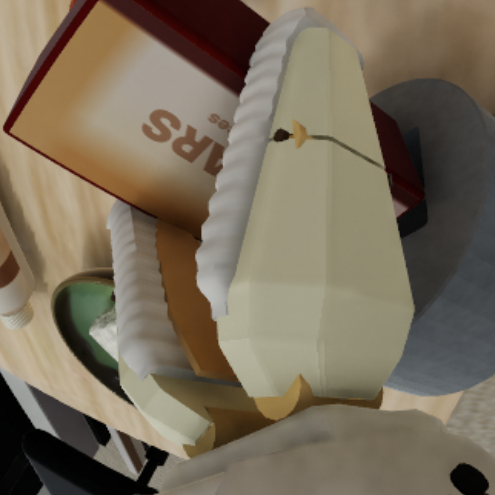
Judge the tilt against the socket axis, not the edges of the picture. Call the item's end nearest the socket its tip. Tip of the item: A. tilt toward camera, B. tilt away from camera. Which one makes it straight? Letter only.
A
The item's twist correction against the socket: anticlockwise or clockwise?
The twist correction is clockwise.
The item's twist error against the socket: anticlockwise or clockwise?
The twist error is anticlockwise.
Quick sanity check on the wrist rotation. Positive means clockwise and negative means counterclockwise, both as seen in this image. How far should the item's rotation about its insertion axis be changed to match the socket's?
12.4°
